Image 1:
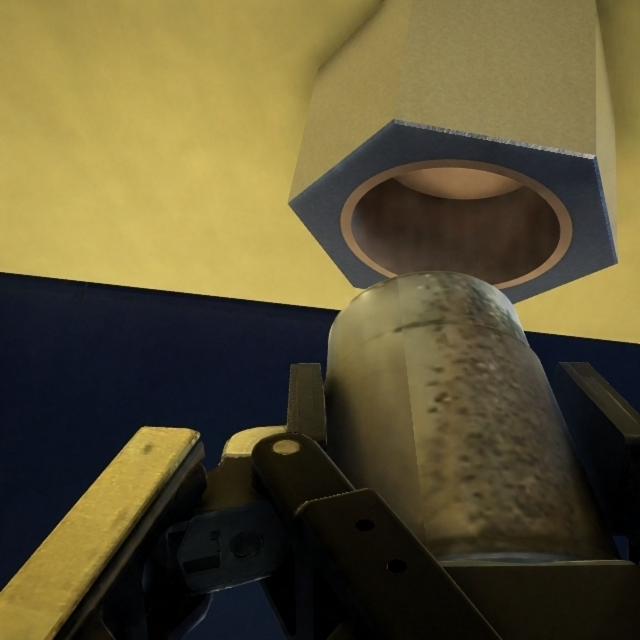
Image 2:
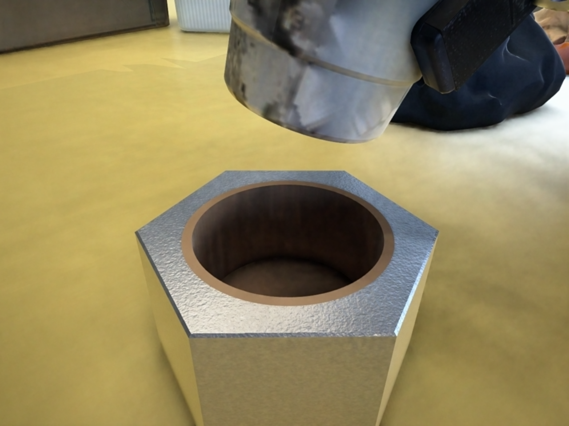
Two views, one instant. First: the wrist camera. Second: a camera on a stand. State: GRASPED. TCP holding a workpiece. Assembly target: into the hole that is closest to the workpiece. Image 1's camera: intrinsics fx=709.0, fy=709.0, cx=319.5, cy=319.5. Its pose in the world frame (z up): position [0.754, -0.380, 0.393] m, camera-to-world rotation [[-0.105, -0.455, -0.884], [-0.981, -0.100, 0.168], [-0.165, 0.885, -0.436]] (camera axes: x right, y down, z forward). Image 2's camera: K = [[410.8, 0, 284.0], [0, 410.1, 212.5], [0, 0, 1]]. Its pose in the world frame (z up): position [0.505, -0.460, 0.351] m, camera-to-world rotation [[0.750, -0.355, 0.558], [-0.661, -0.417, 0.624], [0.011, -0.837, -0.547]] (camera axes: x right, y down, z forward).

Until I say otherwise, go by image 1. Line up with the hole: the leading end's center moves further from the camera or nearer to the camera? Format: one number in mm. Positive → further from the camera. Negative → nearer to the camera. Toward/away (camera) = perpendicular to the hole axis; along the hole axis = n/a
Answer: 10.2
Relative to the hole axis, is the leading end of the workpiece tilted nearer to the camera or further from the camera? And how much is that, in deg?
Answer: further, 12 degrees
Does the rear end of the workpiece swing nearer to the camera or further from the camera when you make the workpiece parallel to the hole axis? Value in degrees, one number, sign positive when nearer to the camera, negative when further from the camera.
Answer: -12
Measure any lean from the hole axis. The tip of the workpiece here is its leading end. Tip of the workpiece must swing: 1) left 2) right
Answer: 2
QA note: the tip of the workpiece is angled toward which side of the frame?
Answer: Left
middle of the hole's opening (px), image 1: [452, 235]
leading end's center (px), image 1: [421, 332]
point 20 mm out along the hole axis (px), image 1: [446, 294]
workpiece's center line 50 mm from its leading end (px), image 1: [448, 514]
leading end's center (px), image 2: [304, 105]
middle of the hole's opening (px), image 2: [288, 230]
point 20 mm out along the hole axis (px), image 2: [289, 175]
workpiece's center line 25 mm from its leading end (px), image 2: [335, 16]
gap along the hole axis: 37.7 mm
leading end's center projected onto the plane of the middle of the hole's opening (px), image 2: [300, 211]
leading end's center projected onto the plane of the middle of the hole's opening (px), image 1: [434, 213]
